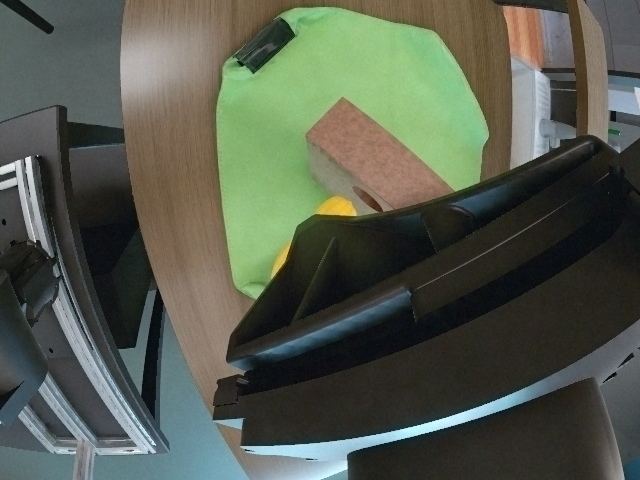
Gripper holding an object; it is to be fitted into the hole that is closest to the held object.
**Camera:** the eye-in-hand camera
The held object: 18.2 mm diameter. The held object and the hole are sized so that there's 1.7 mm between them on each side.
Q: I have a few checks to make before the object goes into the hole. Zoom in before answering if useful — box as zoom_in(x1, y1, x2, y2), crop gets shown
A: zoom_in(320, 130, 420, 230)
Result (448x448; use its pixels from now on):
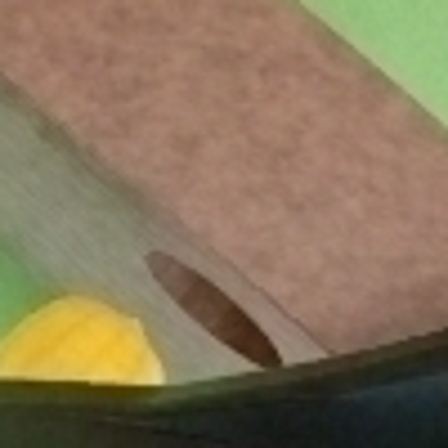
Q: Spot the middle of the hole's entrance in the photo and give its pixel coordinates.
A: [212, 311]
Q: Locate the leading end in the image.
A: [137, 318]
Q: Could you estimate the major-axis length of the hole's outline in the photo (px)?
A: 179
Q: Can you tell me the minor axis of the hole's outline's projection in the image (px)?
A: 41
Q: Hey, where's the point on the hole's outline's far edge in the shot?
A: [199, 324]
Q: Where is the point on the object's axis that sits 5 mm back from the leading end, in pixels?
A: [105, 351]
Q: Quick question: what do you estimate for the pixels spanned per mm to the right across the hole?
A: 8.4
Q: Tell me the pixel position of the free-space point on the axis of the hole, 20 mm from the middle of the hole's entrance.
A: [104, 437]
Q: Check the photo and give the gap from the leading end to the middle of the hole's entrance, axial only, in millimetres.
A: 9.0
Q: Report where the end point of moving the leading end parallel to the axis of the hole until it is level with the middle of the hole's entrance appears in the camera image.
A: [189, 258]
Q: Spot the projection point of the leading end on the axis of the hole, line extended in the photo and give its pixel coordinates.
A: [165, 367]
